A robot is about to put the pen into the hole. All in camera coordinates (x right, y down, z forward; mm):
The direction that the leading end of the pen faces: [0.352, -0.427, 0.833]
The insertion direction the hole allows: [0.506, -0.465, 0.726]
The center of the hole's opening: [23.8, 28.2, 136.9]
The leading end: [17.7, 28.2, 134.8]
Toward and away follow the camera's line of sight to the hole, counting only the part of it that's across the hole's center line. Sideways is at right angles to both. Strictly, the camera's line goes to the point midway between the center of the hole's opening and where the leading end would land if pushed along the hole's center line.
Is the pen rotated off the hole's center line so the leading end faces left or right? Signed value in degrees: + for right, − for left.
-8
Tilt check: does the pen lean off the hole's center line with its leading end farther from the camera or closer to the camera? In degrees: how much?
Farther, 8 degrees
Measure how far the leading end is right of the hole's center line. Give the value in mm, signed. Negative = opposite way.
-4
